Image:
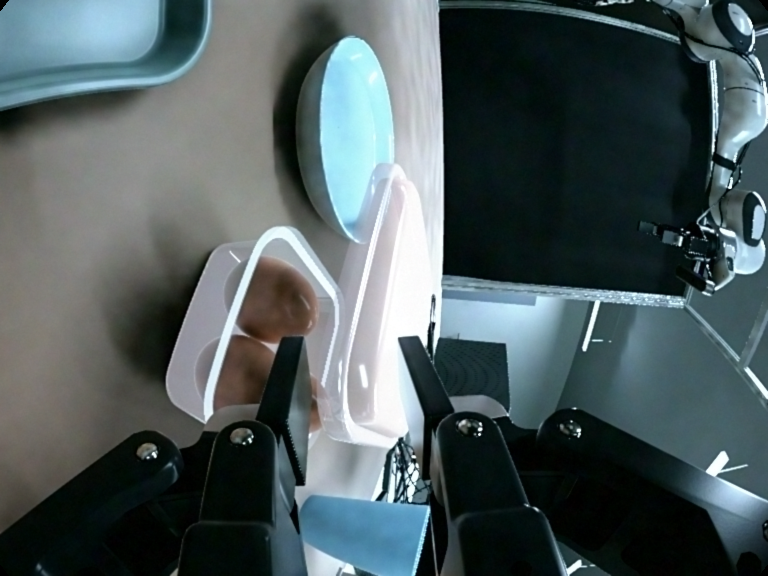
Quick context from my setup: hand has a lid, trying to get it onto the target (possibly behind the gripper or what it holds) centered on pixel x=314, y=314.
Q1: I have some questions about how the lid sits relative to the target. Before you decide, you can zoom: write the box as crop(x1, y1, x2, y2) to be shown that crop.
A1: crop(160, 60, 630, 530)
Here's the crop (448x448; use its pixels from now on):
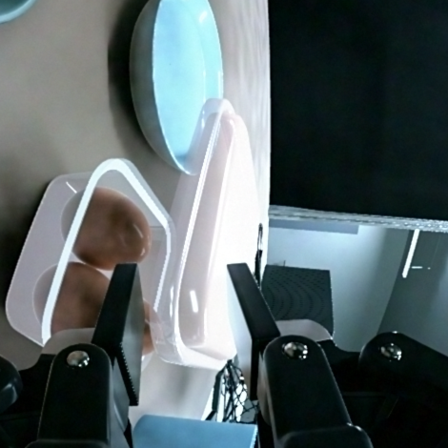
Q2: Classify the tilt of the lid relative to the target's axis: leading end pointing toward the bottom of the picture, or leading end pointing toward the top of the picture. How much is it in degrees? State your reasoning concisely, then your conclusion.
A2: Leading end at [214, 249]
10 mm back along its center line: [237, 251]
If it were straight, that would be at [237, 251]
The difference has a component of 0.4 px toward the top of the picture
At about 2.37 px/mm, that's 0.4 / 2.37 = 0.2 mm
Its rear end leans asin(0.2 / 10) = 1° that way, so its leading end points toward the bottom of the picture
Answer: Down, 1°
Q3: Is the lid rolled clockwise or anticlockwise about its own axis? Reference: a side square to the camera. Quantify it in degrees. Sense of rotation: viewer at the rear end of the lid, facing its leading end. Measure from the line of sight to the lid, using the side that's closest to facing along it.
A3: Clockwise, 23°
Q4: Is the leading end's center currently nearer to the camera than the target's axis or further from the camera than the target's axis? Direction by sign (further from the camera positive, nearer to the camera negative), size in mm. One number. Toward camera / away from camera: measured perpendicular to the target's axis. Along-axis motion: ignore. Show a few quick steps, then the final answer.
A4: Leading end at [214, 249], target at [147, 242]
Gap along the axis ≈ 33.4 mm
Pushed straight on, it lands at [145, 241]
Its miss has a component of 2.6 px nearer to the camera
Scale that way ≈ 0.96 px/mm
Offset = 2.6 / 0.96 = 2.7 mm
Answer: -2.7
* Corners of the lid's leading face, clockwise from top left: [212, 74], [243, 210], [216, 371], [133, 353]
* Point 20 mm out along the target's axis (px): [187, 247]
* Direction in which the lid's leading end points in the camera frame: [-0.96, -0.06, 0.26]
